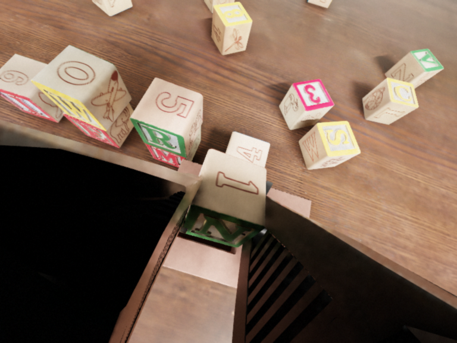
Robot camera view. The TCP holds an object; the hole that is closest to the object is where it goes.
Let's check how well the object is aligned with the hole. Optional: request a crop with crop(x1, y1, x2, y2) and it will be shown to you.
crop(130, 120, 290, 280)
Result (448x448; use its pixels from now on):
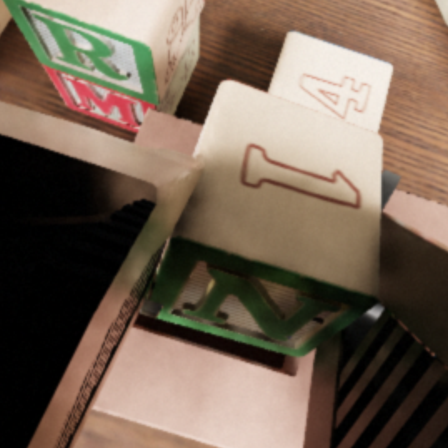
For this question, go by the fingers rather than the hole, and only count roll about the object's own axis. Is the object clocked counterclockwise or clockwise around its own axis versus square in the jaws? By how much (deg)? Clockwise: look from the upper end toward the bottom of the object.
3° counterclockwise
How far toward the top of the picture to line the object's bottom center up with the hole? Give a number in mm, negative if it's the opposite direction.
0.6
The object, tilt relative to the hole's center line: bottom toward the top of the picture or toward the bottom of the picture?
Down
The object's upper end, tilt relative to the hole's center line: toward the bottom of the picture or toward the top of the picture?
Up
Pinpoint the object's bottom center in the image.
(239, 259)
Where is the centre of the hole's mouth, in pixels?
(237, 260)
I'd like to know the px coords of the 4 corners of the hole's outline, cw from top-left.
(185, 155), (339, 205), (295, 377), (121, 323)
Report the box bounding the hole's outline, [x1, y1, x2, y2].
[121, 155, 339, 377]
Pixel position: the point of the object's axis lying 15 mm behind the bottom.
(264, 223)
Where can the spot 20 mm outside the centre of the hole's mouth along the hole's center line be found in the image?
(245, 247)
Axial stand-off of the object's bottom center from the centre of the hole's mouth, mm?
Can't tell exactly from nearly end-on: probably 4 to 16 mm. A look from the side would settle it.
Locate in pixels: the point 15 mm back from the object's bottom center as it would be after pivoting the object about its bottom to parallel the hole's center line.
(246, 248)
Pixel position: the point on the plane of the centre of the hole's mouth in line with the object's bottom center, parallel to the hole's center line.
(236, 263)
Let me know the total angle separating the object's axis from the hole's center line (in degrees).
21
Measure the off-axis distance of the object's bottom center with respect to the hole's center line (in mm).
0.6
